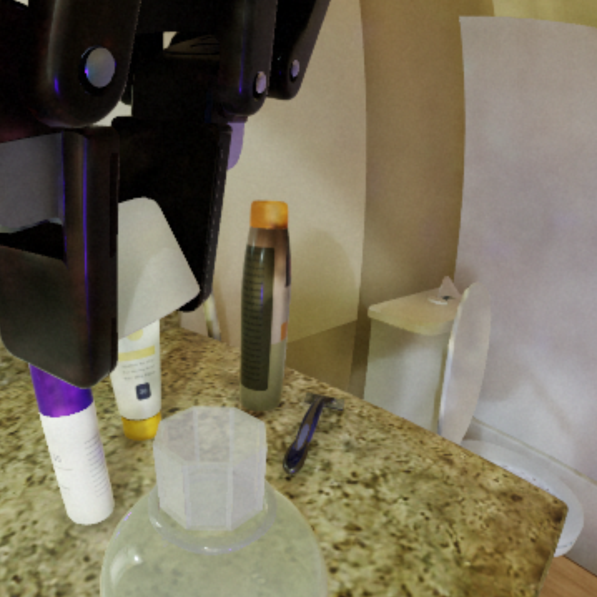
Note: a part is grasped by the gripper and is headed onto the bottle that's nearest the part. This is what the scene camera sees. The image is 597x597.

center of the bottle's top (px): (210, 433)
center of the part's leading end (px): (129, 322)
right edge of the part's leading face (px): (200, 289)
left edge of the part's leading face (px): (63, 355)
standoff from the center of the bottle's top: 21 mm
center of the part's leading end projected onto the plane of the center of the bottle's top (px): (141, 422)
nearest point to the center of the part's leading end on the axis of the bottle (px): (207, 326)

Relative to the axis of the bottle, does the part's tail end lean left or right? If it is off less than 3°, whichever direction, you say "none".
left

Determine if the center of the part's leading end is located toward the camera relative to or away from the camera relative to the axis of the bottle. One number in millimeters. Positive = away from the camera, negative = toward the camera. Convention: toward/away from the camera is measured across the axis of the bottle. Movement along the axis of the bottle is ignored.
6

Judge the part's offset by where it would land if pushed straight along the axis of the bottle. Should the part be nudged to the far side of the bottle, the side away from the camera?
No

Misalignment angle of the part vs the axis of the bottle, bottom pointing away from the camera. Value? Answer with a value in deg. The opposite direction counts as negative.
-7.2
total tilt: 21.9°
